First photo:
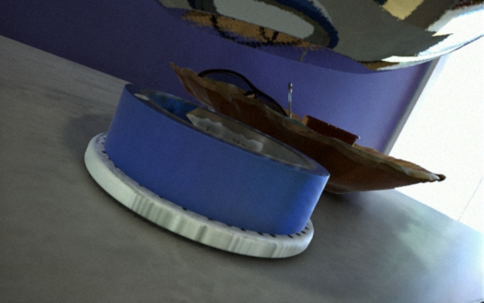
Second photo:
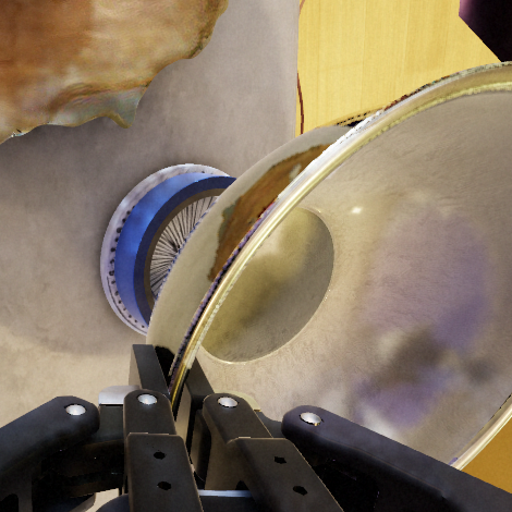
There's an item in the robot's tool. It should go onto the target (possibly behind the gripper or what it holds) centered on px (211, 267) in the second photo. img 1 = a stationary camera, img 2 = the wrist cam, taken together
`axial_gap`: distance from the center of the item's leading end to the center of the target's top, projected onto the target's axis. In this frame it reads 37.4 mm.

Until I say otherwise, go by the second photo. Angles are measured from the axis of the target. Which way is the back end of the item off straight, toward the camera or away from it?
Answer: Away from the camera, by 3°.
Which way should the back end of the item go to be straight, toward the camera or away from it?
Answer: Toward the camera, by 3°.
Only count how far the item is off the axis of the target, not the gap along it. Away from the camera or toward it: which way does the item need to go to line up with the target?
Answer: toward
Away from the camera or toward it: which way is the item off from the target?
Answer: away
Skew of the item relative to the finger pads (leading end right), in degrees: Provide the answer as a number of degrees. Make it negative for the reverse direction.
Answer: -22
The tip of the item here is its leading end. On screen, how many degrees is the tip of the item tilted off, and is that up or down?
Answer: 7°, up
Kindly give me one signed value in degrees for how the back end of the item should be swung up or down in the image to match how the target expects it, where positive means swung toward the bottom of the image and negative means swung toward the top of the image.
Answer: -7°
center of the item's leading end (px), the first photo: [267, 44]
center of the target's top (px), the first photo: [231, 126]
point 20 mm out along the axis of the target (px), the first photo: [249, 84]
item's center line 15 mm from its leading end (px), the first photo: [278, 6]
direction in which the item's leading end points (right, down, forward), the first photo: [-0.28, 0.93, 0.23]
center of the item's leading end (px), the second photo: [264, 289]
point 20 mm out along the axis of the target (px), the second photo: [234, 276]
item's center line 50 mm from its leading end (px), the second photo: [345, 339]
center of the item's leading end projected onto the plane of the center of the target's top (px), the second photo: [217, 270]
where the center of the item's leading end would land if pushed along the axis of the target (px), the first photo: [232, 127]
